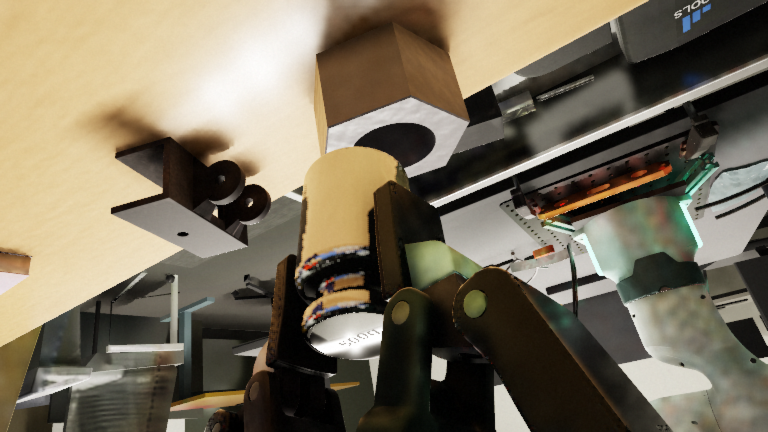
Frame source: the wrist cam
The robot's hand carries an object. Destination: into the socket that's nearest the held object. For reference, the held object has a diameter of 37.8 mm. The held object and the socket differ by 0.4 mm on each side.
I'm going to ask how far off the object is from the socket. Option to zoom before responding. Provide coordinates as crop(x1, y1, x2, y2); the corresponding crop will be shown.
crop(170, 0, 600, 430)
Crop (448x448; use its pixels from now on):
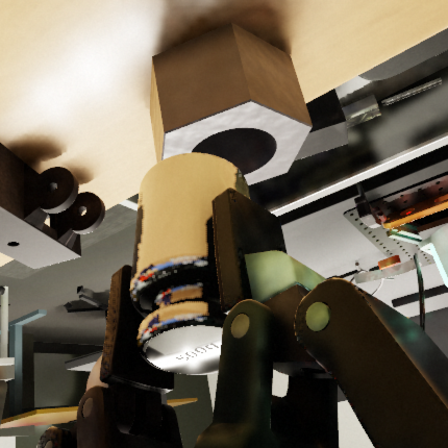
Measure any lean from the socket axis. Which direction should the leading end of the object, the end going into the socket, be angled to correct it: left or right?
left
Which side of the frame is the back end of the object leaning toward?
Left
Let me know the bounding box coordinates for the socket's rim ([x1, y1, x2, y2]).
[188, 127, 276, 178]
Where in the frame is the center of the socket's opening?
(233, 155)
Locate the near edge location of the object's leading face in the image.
(185, 151)
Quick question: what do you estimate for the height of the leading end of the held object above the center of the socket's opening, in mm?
30.0
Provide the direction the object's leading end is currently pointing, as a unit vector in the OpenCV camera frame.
[-0.05, -0.75, 0.66]
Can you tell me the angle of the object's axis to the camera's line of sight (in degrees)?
44
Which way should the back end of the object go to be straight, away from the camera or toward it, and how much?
Away from the camera, 18 degrees.
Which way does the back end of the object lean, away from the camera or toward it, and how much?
Toward the camera, 18 degrees.
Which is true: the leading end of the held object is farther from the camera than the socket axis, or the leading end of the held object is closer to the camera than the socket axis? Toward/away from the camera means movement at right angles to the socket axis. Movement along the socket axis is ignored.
Closer
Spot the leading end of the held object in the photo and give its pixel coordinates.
(194, 193)
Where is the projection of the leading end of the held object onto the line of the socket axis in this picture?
(246, 217)
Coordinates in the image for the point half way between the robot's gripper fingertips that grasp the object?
(191, 241)
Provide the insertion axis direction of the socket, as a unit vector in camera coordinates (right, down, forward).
[-0.18, -0.90, 0.41]
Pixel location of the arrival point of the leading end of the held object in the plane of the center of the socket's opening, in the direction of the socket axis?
(182, 123)
